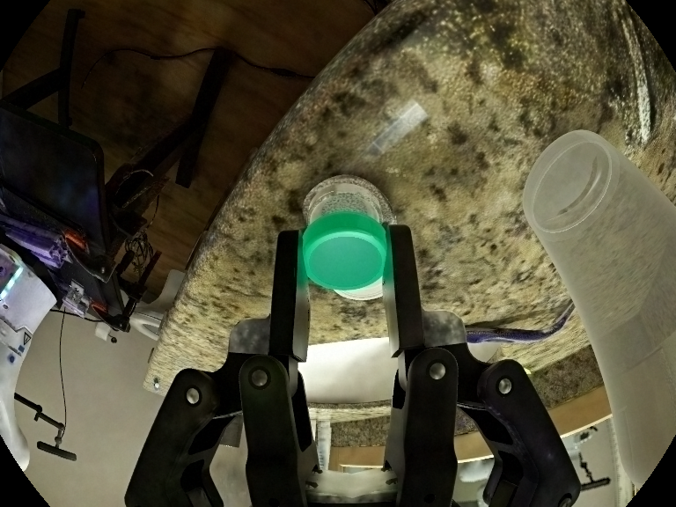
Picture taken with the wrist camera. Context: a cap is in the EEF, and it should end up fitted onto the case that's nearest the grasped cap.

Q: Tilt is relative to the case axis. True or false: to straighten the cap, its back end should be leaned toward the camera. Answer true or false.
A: false
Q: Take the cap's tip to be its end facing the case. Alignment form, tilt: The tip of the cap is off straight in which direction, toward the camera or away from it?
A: The tip is off straight by 3° away from the camera.
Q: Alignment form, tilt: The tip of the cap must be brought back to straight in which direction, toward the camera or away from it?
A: The tip must be brought back 3° toward the camera.
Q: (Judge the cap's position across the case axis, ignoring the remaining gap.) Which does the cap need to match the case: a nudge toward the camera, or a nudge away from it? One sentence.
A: It needs a nudge toward the camera.
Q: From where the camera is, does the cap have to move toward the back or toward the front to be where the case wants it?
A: front
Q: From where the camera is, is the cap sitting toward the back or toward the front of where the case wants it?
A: back
